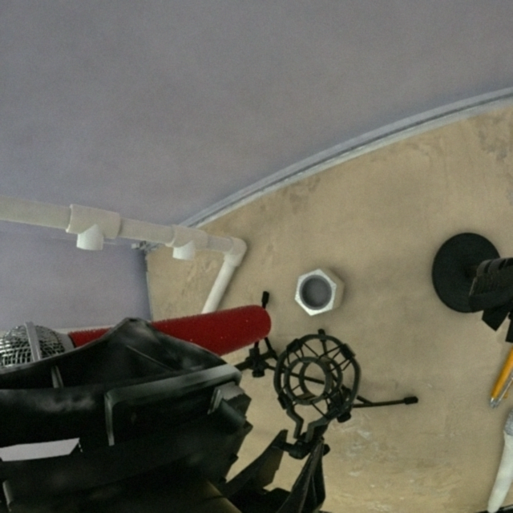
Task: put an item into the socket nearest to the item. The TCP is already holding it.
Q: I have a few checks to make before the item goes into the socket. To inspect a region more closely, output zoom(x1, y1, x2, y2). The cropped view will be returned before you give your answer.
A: zoom(140, 210, 340, 410)
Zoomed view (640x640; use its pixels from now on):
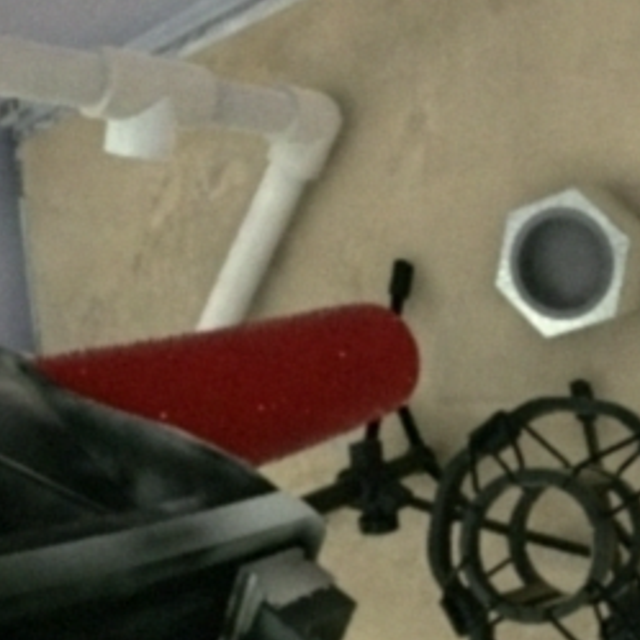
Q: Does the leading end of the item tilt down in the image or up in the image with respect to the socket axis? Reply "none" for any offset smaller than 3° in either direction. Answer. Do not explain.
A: none
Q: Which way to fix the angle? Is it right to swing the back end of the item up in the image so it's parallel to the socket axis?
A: Yes
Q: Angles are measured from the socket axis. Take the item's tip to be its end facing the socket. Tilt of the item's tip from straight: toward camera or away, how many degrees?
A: Away, 3°
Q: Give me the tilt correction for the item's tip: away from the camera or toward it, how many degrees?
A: Toward the camera, 3°
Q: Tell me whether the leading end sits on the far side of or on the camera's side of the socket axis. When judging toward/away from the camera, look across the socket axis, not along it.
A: Far side
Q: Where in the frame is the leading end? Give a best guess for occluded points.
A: [371, 358]
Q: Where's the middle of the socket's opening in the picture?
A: [560, 263]
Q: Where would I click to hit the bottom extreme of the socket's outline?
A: [571, 310]
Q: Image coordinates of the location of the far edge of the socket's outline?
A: [518, 274]
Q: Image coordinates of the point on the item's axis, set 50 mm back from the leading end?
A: [272, 388]
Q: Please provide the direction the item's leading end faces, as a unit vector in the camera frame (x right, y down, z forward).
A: [0.54, 0.05, 0.84]
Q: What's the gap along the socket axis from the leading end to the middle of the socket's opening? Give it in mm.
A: Can't tell exactly at this size: roughly 104 to 142 mm. A closer look would help.
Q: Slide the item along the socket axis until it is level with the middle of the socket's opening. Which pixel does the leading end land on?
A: [543, 312]
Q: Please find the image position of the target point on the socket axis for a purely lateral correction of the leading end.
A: [392, 290]
